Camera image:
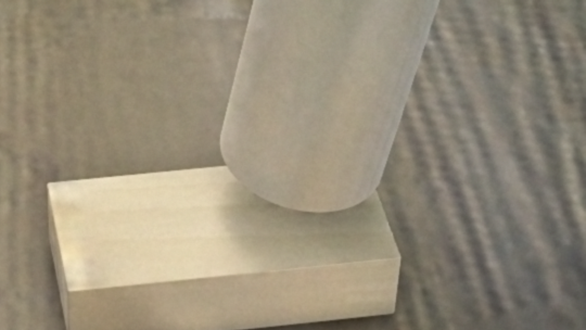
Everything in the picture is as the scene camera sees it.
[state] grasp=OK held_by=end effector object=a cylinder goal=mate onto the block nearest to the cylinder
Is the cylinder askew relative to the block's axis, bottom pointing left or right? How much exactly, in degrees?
left, 9 degrees
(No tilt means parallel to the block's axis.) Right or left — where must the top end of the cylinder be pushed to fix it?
It must be pushed to the left.
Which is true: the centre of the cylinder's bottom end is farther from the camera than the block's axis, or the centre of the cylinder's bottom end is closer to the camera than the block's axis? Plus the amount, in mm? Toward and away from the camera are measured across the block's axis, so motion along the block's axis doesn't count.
farther, 6.0 mm
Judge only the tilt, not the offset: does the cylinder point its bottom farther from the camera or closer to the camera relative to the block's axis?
farther
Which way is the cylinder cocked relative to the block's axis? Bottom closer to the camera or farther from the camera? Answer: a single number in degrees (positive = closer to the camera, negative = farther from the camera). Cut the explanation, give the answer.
-2
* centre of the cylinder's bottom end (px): (301, 153)
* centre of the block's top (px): (220, 218)
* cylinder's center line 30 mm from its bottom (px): (338, 24)
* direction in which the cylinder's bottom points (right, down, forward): [-0.16, 0.70, 0.70]
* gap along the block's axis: 11.4 mm
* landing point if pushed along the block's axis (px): (297, 201)
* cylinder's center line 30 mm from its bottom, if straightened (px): (311, 17)
